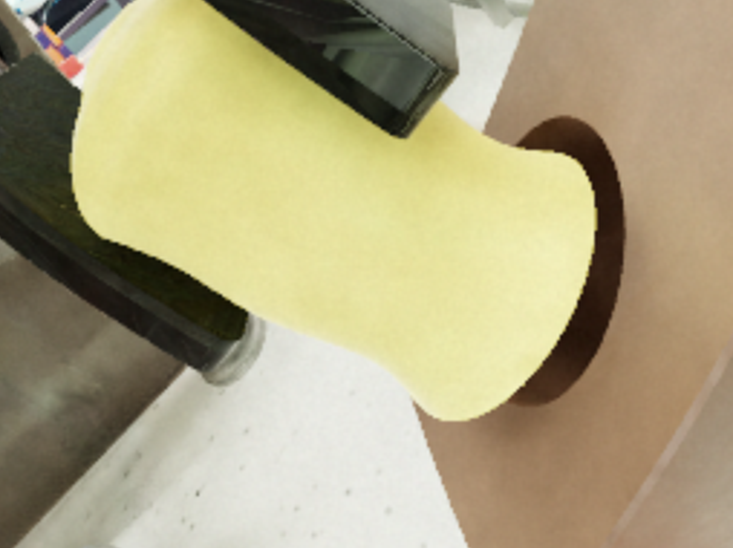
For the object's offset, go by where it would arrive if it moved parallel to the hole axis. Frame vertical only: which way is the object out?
Toward the bottom

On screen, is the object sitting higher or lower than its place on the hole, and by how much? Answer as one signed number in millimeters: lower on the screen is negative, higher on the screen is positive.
-3.6 mm

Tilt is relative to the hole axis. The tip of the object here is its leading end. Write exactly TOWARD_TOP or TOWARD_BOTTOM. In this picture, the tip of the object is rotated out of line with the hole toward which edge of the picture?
TOWARD_BOTTOM

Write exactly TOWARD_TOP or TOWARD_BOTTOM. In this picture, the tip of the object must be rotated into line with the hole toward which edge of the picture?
TOWARD_TOP

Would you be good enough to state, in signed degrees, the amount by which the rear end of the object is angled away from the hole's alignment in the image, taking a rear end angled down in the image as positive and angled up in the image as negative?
-16°

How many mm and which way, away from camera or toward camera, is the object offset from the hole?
3.1 mm toward the camera.

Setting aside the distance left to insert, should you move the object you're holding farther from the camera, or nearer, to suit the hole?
Farther

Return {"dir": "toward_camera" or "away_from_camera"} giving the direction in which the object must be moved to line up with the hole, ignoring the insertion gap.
{"dir": "away_from_camera"}
